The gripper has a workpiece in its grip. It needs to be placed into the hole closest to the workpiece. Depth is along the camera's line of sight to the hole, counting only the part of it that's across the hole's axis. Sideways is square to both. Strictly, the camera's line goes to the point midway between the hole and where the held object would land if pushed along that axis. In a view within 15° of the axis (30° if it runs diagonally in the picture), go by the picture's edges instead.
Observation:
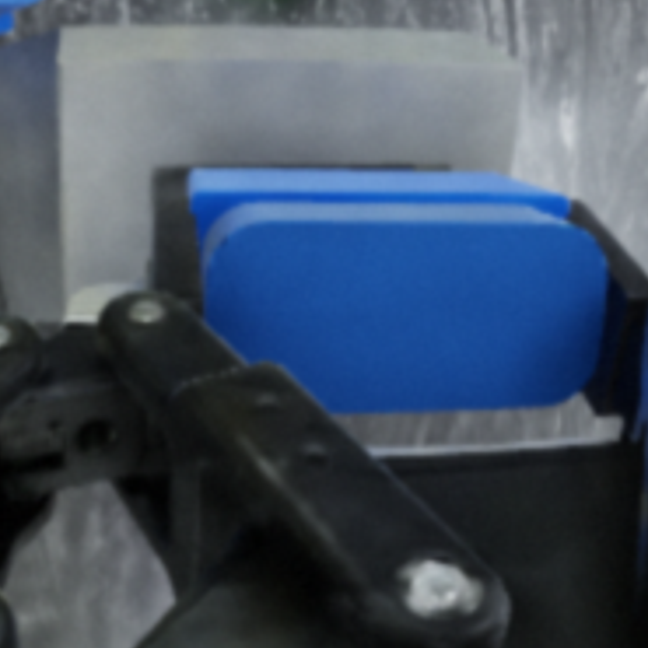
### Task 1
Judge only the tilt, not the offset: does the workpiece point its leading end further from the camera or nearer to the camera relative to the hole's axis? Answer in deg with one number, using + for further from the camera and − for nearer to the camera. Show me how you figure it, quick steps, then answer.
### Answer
If it were straight, the workpiece would be seen about 29° from end-on
It's seen about 14° from end-on
Its tail end leans 29 - 14 = 15° nearer to the camera, so its leading end points further from the camera
So: +15

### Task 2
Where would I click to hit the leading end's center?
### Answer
(345, 248)

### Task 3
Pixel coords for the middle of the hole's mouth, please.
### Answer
(301, 236)

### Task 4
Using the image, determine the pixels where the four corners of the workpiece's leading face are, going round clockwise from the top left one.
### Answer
(188, 168), (499, 172), (490, 322), (187, 324)

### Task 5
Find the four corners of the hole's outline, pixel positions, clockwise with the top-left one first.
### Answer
(151, 166), (452, 163), (434, 299), (149, 309)

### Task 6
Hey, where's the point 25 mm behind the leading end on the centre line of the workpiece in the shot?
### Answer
(370, 273)

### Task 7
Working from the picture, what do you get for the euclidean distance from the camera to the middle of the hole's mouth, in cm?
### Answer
20.5 cm

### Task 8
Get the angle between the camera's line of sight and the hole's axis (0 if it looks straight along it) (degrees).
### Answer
27°

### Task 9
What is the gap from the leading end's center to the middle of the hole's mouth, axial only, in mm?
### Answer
13.0 mm

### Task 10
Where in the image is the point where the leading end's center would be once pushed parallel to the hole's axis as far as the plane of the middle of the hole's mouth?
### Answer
(330, 223)
